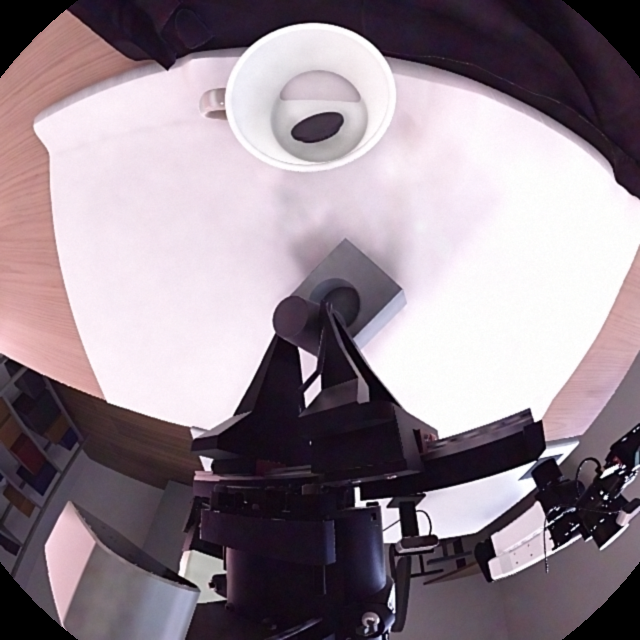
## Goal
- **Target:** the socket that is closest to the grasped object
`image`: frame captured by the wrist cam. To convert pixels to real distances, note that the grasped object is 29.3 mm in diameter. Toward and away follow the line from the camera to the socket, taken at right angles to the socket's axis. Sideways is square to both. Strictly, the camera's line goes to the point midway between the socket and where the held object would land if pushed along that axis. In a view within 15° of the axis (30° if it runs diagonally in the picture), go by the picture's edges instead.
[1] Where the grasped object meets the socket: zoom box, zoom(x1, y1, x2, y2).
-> zoom(190, 200, 380, 390)
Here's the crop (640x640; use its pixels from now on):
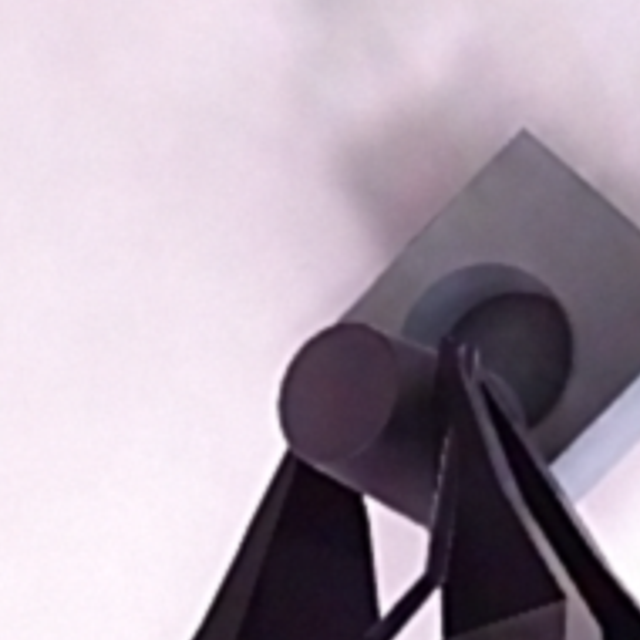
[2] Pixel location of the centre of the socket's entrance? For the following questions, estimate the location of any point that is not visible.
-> (481, 353)
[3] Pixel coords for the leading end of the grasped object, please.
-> (450, 446)
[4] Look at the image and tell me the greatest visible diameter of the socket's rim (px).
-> 187 px
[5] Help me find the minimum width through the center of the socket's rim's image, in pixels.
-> 173 px
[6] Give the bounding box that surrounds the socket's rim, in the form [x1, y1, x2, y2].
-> [396, 263, 573, 446]
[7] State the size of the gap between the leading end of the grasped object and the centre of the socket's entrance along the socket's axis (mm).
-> 5.7 mm
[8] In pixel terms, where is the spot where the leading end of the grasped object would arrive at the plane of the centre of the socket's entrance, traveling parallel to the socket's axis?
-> (461, 450)
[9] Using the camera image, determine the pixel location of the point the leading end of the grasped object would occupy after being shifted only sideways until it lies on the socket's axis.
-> (471, 347)
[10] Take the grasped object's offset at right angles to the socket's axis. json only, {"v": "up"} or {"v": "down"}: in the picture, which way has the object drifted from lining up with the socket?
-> {"v": "down"}
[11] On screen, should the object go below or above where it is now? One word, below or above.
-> above
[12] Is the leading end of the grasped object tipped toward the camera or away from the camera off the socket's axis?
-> Toward
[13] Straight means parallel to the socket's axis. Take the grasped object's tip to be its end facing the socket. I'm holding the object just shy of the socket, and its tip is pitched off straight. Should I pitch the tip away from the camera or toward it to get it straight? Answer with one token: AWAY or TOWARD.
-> AWAY
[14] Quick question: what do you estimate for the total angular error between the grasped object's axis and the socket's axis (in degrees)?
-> 12°
